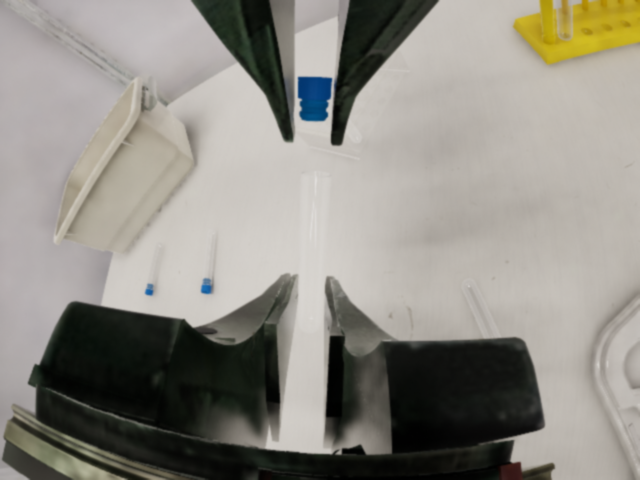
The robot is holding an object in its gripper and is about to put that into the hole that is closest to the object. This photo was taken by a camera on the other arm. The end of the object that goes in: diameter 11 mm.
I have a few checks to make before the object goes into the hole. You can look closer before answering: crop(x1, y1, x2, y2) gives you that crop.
crop(240, 60, 400, 220)
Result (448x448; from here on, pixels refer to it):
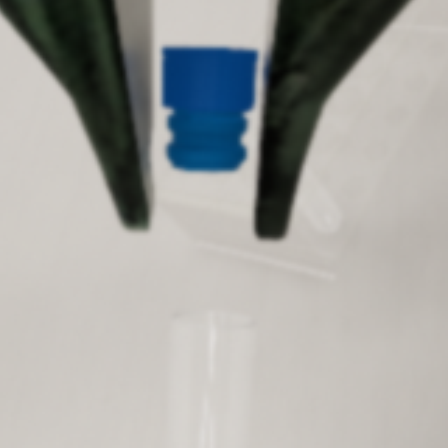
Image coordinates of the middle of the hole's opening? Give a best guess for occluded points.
(213, 318)
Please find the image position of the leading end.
(205, 167)
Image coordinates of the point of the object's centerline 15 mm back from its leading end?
(209, 60)
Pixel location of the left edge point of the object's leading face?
(165, 166)
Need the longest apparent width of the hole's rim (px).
80 px
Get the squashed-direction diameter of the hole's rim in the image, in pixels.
14 px
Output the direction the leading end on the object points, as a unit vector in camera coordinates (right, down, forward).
[-0.04, 0.87, 0.50]
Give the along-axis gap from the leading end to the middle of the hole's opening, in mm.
21 mm
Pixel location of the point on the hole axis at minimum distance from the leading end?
(220, 167)
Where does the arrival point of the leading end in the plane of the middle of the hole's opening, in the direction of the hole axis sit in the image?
(198, 317)
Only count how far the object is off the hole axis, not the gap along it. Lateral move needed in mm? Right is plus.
2 mm
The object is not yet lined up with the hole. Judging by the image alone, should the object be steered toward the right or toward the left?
Toward the right
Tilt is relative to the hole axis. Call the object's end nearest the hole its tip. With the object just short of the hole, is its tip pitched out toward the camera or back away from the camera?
Back away from the camera
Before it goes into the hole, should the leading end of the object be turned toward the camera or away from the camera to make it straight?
toward
